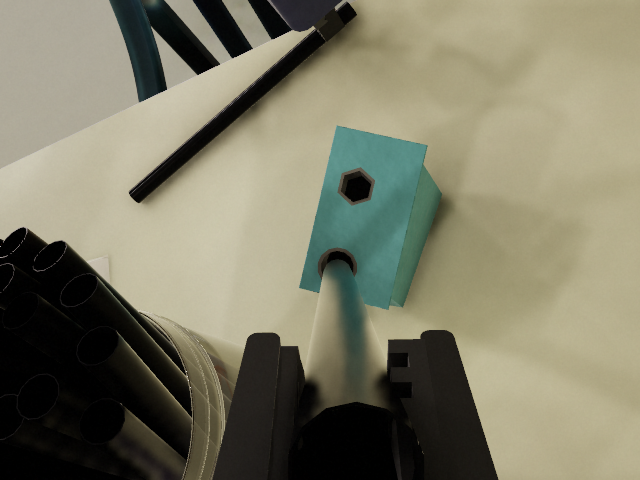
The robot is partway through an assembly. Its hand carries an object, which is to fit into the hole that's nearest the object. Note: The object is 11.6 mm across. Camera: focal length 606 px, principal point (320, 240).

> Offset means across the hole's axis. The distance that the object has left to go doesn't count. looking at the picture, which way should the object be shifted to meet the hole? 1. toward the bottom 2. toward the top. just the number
2

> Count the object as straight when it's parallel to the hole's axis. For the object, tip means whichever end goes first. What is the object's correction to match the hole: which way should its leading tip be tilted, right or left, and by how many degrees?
Right, 4 degrees

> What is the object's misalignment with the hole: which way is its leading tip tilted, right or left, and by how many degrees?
Left, 4 degrees

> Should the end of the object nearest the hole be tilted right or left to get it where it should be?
right
